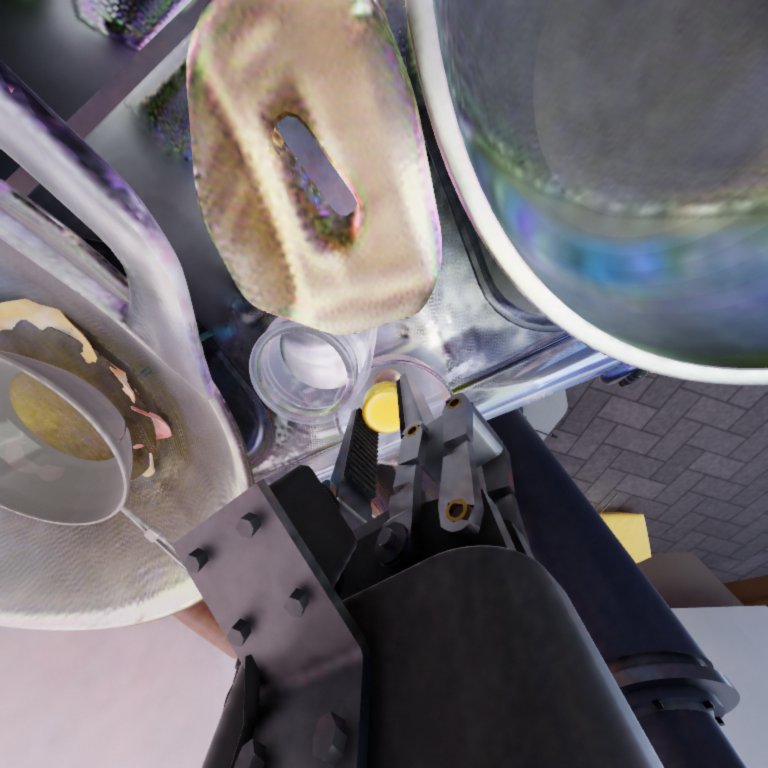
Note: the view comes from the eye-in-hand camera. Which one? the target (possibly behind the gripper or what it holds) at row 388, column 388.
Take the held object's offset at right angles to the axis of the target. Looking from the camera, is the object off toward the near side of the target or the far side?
Near side

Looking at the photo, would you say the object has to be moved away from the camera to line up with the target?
Yes
